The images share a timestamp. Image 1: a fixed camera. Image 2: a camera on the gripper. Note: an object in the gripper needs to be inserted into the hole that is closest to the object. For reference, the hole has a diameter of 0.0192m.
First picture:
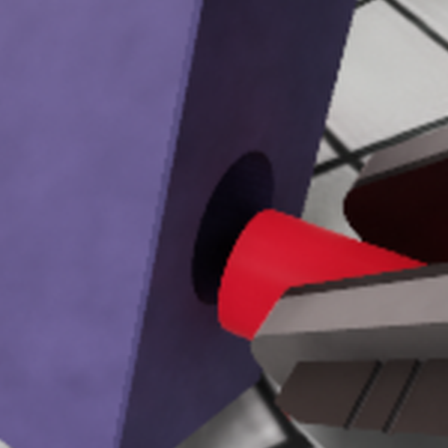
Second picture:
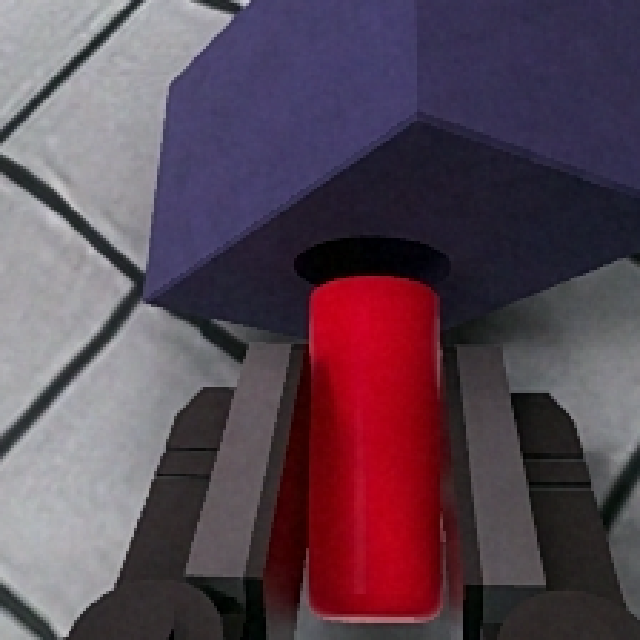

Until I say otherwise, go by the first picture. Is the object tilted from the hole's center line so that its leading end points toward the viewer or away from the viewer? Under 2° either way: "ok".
ok

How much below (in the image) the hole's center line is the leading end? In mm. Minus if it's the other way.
4.1

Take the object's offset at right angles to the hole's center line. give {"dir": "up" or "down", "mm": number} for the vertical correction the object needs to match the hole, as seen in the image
{"dir": "up", "mm": 4.1}

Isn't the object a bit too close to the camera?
No

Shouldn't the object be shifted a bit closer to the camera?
Yes
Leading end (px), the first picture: (250, 270)
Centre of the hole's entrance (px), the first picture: (235, 229)
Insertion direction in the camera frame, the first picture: [-0.86, -0.33, 0.40]
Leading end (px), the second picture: (374, 297)
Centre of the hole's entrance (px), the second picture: (372, 267)
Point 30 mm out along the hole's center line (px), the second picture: (372, 532)
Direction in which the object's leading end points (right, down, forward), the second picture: [0.02, -0.87, 0.49]
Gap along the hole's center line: 1.3 mm
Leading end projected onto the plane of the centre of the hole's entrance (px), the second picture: (374, 288)
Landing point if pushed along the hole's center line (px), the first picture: (241, 266)
